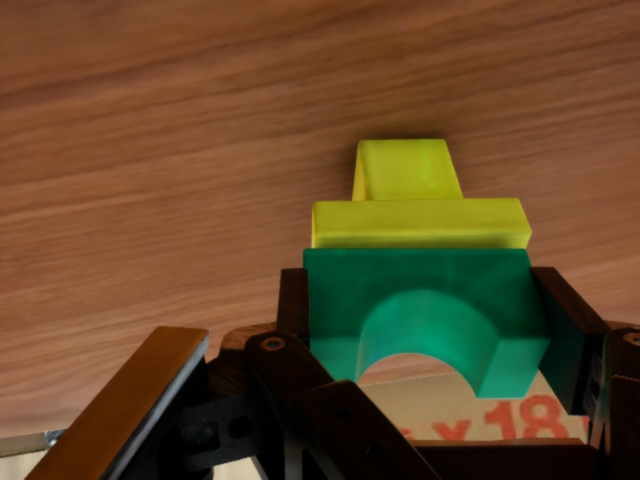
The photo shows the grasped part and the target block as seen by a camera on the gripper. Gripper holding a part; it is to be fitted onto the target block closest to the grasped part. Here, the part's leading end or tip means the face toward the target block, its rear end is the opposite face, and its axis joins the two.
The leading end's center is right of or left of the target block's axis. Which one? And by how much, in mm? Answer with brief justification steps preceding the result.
Leading end at (408,281), target block at (418,268)
Gap along the axis ≈ 3.6 mm
Pushed straight on, it lands at (406,271)
Its miss has a component of 11.6 px left
Scale that way ≈ 3.48 px/mm
Offset = 11.6 / 3.48 = 3.3 mm
Answer: Left, 3.3 mm

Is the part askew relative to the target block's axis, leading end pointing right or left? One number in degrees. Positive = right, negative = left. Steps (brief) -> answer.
Leading end at (408,281)
20 mm back along its center line: (417,339)
If it were straight, that would be at (419,339)
The difference has a component of 2.4 px left
At about 3.81 px/mm, that's 2.4 / 3.81 = 0.6 mm
Its rear end leans asin(0.6 / 20) = 2° that way, so its leading end points right
Answer: +2
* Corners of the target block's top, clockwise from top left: (314,235), (535,231), (508,297), (312,302)
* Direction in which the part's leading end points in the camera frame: [-0.02, -0.73, 0.69]
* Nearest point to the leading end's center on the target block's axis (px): (420,278)
